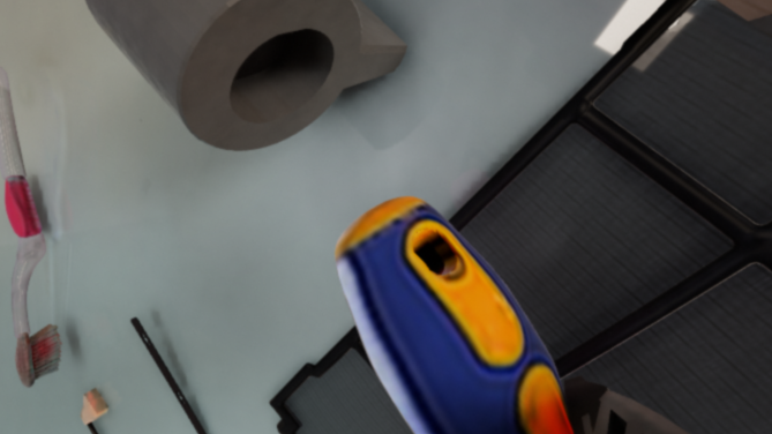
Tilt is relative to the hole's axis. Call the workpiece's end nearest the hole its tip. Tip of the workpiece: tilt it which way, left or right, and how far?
10.9° to the left
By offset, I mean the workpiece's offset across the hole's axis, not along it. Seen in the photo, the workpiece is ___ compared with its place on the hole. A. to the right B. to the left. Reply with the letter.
B
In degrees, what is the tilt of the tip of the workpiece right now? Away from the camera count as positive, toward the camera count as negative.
-2.9°
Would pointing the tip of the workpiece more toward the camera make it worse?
Yes
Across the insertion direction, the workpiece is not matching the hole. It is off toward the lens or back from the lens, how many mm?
Toward the lens, 6.5 mm.
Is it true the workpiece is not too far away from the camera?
Yes
